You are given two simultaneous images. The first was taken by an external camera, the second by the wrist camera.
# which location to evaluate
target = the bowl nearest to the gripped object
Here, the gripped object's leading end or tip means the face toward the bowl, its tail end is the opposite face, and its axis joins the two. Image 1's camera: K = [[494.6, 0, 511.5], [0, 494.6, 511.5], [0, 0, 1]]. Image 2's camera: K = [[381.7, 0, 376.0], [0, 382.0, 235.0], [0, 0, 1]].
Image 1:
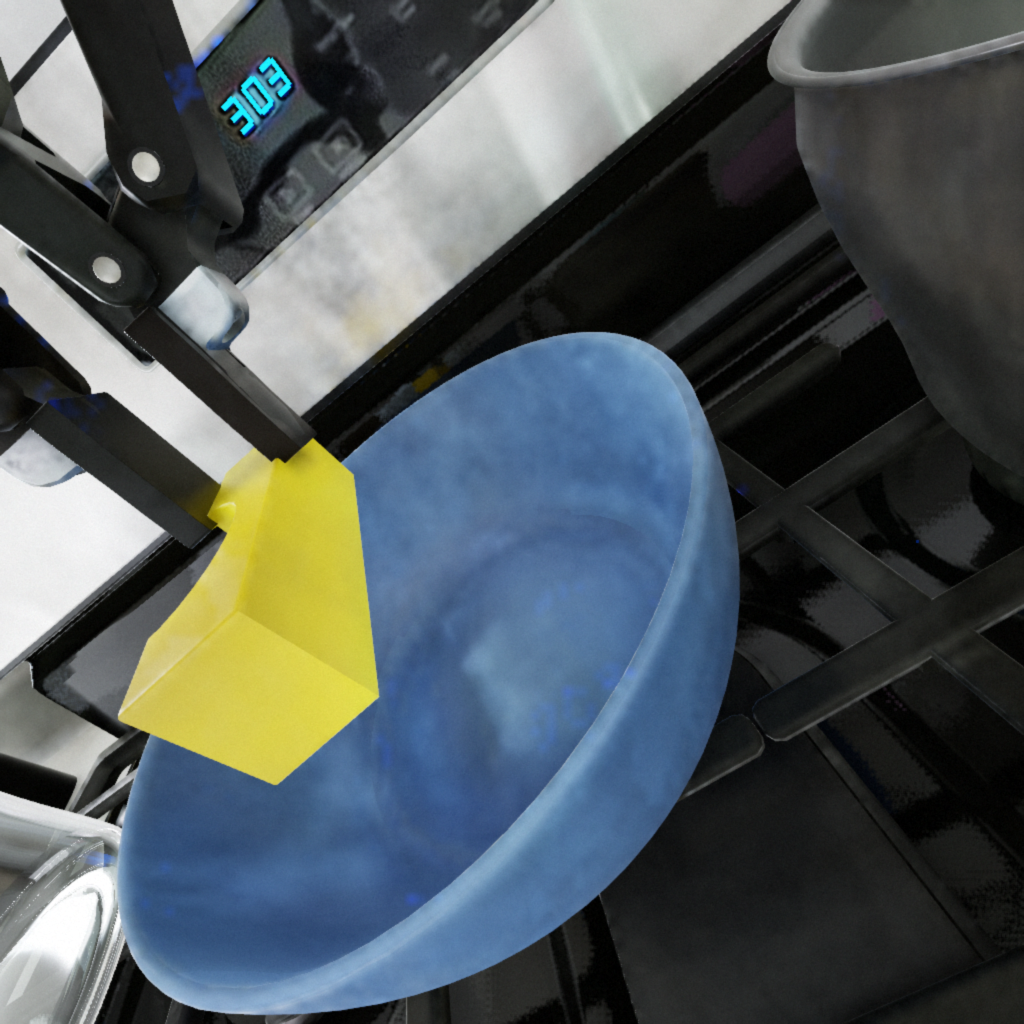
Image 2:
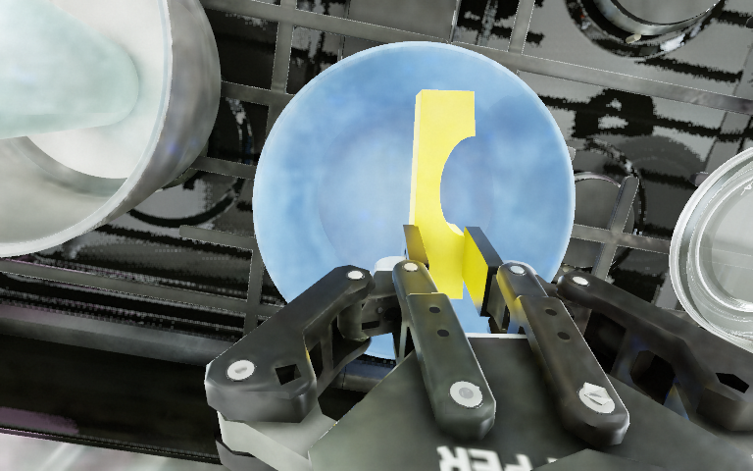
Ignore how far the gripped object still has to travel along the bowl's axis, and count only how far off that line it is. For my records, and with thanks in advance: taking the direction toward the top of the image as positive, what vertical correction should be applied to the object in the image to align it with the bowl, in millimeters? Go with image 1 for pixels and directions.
+13.3 mm

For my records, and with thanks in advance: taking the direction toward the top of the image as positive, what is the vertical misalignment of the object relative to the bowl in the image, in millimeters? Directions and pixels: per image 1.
-13.3 mm

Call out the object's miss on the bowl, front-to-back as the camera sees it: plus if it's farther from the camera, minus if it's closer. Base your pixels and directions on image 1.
-9.3 mm

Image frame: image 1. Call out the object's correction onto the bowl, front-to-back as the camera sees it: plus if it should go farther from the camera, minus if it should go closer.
+9.3 mm

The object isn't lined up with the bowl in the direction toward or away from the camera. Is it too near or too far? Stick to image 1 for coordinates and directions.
Too near
